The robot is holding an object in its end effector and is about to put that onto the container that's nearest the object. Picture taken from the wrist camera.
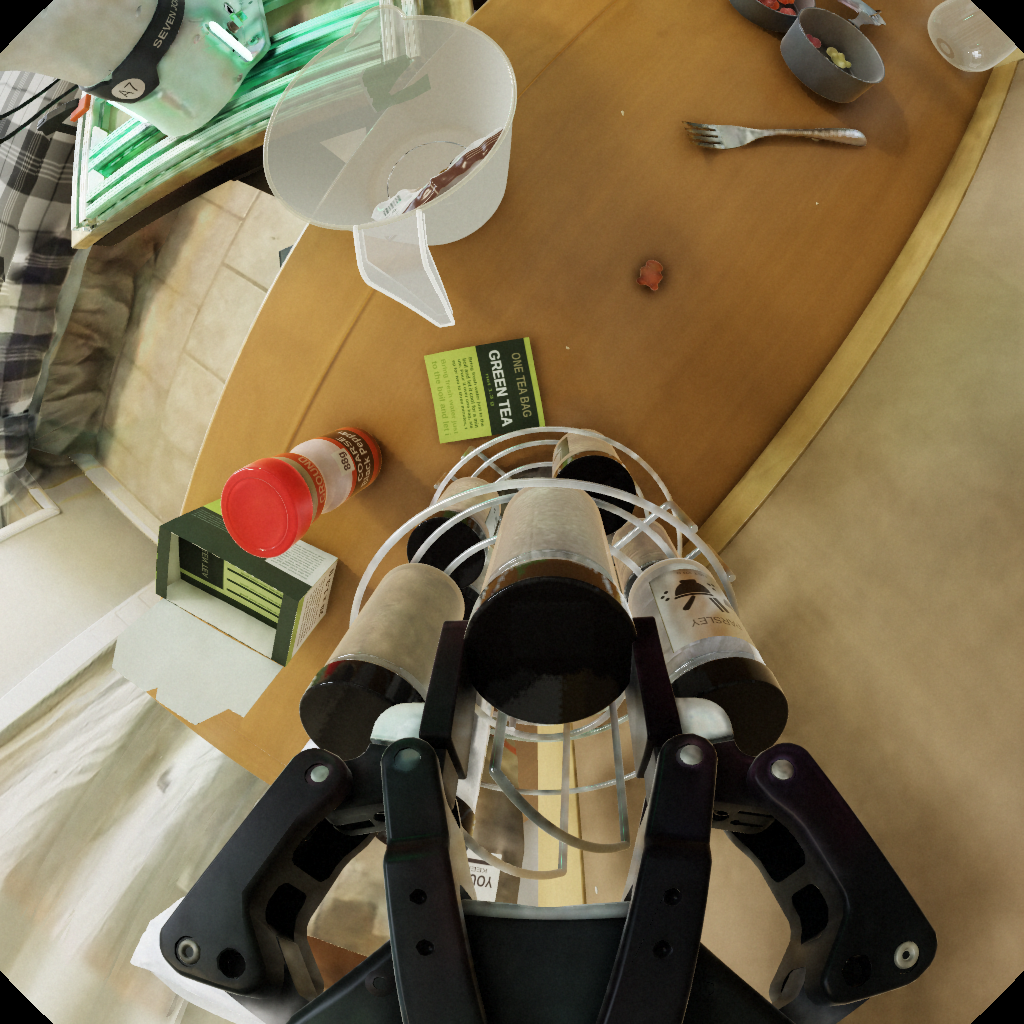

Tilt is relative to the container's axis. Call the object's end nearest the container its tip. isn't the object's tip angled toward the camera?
no
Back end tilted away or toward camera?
toward
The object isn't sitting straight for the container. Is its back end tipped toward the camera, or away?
Toward
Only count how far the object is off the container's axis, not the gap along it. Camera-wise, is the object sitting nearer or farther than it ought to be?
nearer
